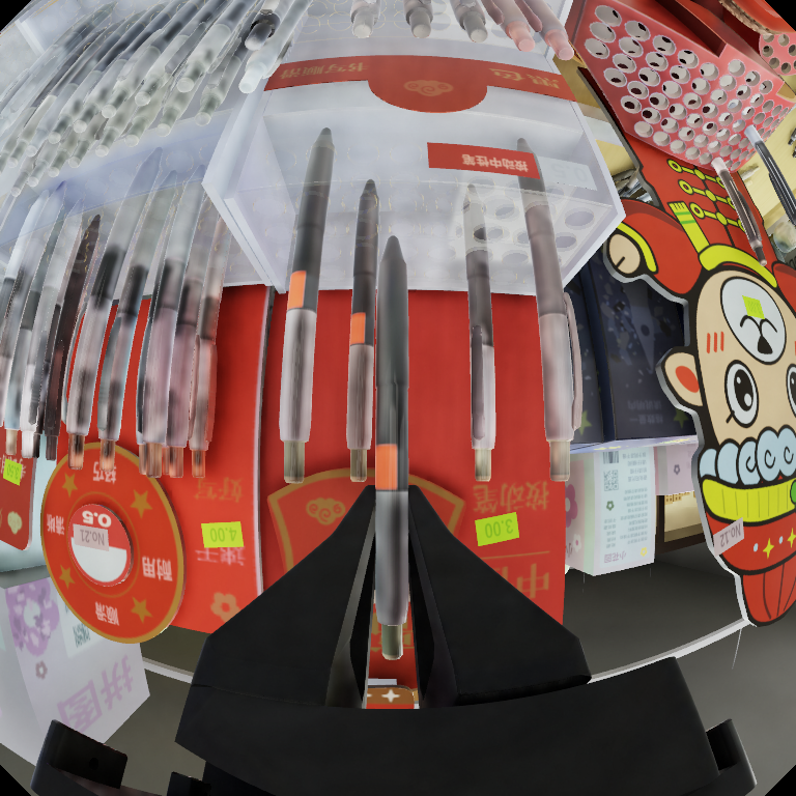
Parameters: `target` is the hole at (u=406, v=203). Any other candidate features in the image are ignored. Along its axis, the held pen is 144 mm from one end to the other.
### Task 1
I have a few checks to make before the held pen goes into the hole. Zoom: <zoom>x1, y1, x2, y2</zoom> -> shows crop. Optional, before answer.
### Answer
<zoom>330, 180, 480, 330</zoom>
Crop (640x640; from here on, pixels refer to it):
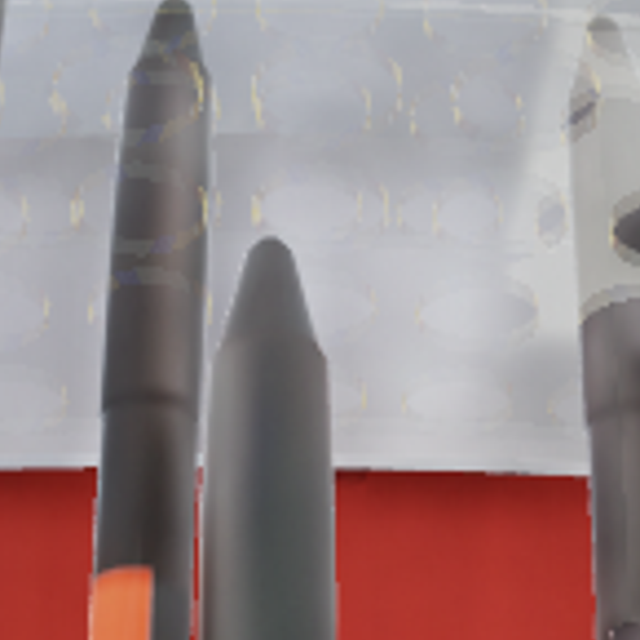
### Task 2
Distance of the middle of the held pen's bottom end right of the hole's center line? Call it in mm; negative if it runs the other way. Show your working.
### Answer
Leading end at [269, 244], hole at [327, 99]
Gap along the axis ≈ 9.3 mm
Pushed straight in, it lands at [270, 164]
Its miss has a component of 57.4 px left
Scale that way ≈ 11.38 px/mm
Offset = 57.4 / 11.38 = 5.0 mm
So: -5.0
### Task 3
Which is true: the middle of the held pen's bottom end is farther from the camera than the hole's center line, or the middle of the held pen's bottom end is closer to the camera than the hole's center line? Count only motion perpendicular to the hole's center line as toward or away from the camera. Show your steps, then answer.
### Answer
Leading end at [269, 244], hole at [327, 99]
Gap along the axis ≈ 9.3 mm
Pushed straight in, it lands at [270, 164]
Its miss has a component of 65.5 px farther from the camera
Scale that way ≈ 7.2 px/mm
Offset = 65.5 / 7.2 = 9.1 mm
So: Farther
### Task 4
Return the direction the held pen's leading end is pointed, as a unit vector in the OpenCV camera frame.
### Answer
[0.00, -0.97, 0.24]
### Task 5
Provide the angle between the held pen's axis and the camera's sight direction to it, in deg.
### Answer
52
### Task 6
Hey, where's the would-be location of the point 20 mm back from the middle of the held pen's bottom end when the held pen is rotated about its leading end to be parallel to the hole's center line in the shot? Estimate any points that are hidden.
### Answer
[267, 438]
